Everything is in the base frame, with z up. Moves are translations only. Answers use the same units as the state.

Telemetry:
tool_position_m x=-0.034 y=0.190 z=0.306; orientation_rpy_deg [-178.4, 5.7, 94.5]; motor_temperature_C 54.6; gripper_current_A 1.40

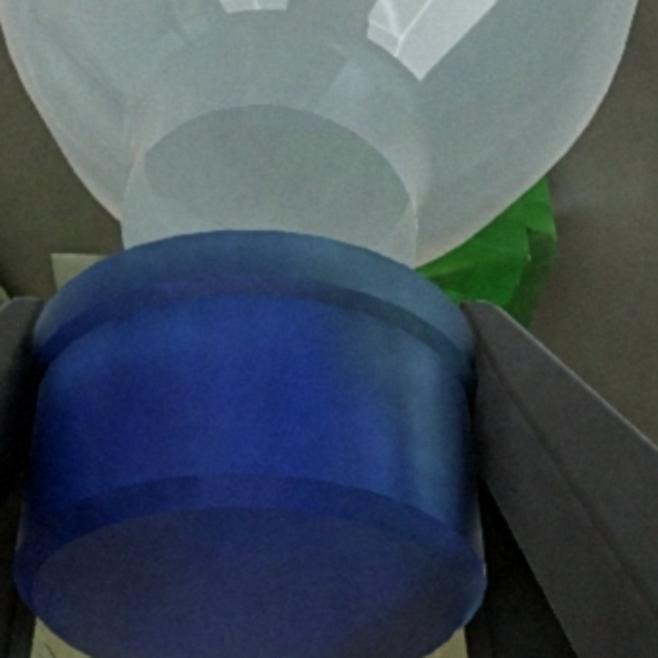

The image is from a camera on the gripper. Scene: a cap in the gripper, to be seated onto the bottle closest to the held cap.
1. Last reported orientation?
[-178.4, 5.7, 94.5]
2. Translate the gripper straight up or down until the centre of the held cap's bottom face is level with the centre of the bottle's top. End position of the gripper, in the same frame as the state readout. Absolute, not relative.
x=-0.034 y=0.190 z=0.293
